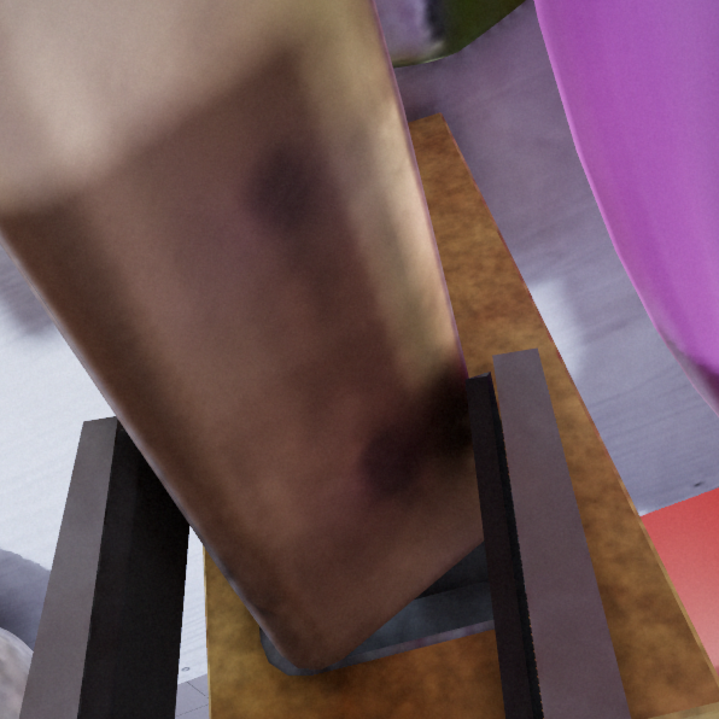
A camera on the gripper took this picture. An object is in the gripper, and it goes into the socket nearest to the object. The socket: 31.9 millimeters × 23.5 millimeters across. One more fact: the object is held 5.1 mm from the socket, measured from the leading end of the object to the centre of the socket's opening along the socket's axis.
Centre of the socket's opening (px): x=387, y=554
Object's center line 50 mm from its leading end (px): x=209, y=219
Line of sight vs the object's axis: 34.8°
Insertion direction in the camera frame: [0.28, 0.68, 0.68]
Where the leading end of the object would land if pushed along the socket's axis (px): x=369, y=562
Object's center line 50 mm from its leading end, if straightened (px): x=216, y=222
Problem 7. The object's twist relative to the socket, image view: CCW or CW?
CCW
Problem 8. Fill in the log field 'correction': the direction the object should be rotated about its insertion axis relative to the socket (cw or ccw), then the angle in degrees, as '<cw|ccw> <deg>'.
cw 27.3
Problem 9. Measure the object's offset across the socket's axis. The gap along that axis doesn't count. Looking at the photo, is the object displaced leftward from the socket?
Yes
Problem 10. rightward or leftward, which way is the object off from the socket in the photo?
leftward
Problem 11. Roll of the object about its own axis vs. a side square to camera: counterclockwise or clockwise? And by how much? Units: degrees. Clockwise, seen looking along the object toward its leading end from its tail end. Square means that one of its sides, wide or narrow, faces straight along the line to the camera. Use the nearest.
Counterclockwise, 15.4°
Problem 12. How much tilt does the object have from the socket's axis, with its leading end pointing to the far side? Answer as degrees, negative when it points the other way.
-0.9
